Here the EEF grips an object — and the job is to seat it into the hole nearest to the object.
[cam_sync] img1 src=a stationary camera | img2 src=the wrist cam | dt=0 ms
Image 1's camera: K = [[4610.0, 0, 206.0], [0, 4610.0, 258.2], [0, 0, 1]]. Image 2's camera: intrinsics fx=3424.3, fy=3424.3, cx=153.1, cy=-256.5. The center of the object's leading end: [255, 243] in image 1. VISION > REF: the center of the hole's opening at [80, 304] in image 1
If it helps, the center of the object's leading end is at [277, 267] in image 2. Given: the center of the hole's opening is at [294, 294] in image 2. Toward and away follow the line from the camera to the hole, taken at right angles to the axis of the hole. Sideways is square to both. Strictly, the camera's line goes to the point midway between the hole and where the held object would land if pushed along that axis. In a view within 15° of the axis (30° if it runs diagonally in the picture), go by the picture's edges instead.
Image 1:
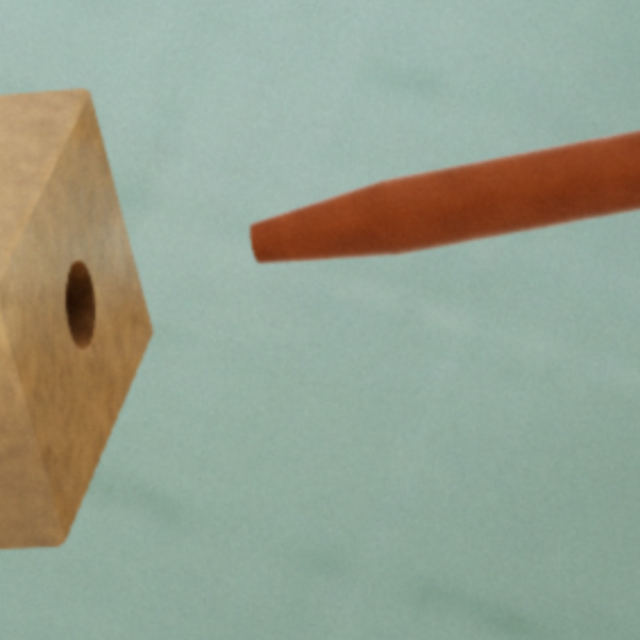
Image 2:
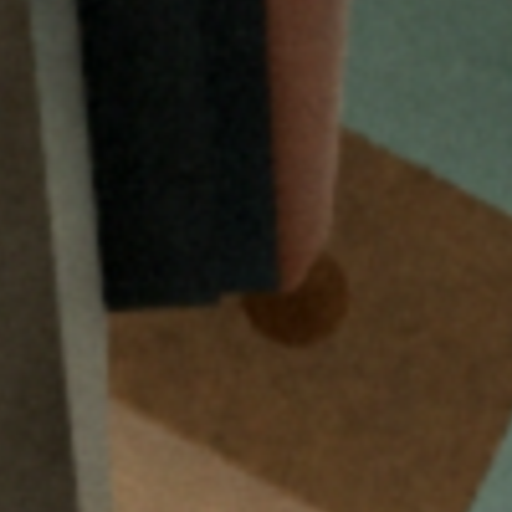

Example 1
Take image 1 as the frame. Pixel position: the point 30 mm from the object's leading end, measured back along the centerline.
[597, 175]
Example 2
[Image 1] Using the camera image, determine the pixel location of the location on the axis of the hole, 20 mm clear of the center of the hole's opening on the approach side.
[302, 290]
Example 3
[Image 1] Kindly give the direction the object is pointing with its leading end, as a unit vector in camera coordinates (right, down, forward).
[-0.95, 0.19, 0.24]
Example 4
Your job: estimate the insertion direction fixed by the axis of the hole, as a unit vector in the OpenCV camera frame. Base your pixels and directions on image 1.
[-0.95, 0.06, 0.30]
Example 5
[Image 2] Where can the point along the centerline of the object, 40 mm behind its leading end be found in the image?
[275, 86]
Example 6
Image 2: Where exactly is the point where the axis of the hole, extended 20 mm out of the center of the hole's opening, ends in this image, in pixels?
[337, 216]
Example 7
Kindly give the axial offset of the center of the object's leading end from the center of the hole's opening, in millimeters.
16.3 mm
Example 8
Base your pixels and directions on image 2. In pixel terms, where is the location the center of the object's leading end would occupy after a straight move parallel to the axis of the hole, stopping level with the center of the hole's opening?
[246, 328]
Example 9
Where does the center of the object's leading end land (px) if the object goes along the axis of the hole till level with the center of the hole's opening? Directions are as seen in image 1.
[75, 255]
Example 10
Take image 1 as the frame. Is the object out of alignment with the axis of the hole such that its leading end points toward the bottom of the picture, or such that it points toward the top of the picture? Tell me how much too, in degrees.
down, 7°
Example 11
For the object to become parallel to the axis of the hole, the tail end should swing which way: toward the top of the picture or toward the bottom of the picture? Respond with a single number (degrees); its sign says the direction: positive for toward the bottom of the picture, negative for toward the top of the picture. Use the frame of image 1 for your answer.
7
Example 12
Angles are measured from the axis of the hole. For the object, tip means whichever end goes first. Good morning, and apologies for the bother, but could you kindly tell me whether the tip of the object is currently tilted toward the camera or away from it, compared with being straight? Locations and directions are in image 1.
Toward
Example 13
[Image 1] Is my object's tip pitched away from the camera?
No.
